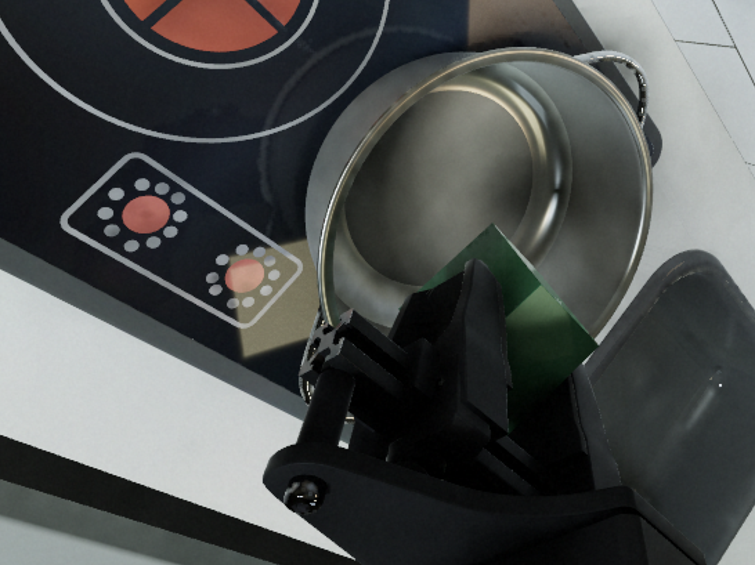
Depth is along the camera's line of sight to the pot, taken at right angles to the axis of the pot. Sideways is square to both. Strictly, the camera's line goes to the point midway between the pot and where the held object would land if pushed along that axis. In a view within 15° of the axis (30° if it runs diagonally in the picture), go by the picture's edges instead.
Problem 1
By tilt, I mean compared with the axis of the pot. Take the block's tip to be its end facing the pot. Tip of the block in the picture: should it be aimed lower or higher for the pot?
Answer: lower

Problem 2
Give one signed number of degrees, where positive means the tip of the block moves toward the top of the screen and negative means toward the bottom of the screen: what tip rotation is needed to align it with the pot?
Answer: -8

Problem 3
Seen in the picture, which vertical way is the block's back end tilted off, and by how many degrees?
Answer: Down, 8°

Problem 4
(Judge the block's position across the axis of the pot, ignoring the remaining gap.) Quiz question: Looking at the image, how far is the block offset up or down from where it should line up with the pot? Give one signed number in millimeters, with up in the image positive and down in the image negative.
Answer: -20.4 mm

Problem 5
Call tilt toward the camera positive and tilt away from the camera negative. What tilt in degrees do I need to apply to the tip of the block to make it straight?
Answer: +8°

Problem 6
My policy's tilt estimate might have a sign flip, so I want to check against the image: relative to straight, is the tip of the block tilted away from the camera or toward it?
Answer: The tip is tilted away from the camera.

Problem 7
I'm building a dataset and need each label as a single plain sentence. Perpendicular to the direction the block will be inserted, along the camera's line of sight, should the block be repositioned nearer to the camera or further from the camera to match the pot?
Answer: It should be repositioned further from the camera.
